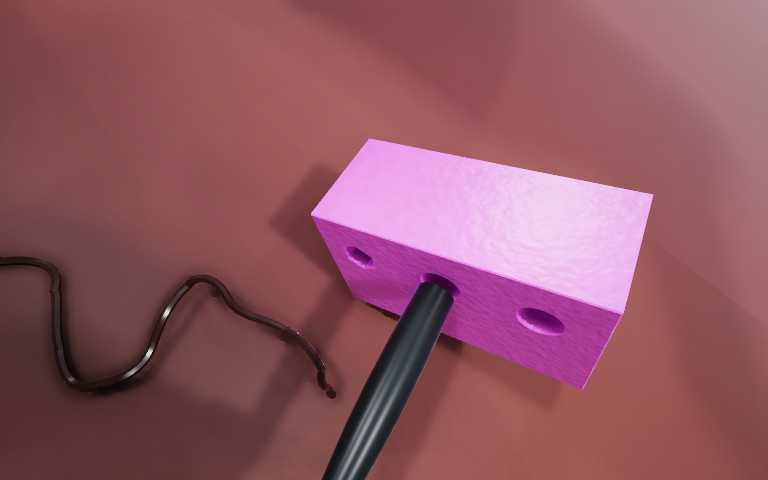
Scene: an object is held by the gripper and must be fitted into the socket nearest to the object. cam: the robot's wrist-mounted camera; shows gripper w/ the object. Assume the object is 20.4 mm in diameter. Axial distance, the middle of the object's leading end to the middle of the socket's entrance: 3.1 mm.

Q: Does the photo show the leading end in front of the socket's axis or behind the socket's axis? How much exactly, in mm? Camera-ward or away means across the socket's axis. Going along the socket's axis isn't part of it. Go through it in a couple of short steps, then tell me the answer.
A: Leading end at (436, 292), socket at (440, 286)
Gap along the axis ≈ 3.1 mm
Pushed straight in, it lands at (439, 287)
Its miss has a component of 1.6 px away from the viewer
Scale that way ≈ 0.86 px/mm
Offset = 1.6 / 0.86 = 1.9 mm
Final answer: 1.9 mm behind
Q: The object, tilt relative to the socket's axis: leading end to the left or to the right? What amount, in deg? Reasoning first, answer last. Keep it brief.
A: Leading end at (436, 292)
50 mm back along its center line: (390, 385)
If it were straight, that would be at (389, 384)
The difference has a component of 1.5 px to the right
At about 2.29 px/mm, that's 1.5 / 2.29 = 0.7 mm
Its back end leans asin(0.7 / 50) = 1° that way, so its leading end points to the left
Final answer: 1° left
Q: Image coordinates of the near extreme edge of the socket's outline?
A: (444, 277)
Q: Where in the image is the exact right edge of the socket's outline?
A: (460, 297)
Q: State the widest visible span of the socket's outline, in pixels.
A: 44
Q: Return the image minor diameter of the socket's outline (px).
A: 19
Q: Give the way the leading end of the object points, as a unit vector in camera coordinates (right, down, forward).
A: [0.47, -0.76, 0.45]
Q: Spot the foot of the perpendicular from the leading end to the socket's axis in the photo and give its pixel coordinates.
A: (437, 291)
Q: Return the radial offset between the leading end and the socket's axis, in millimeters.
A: 1.9
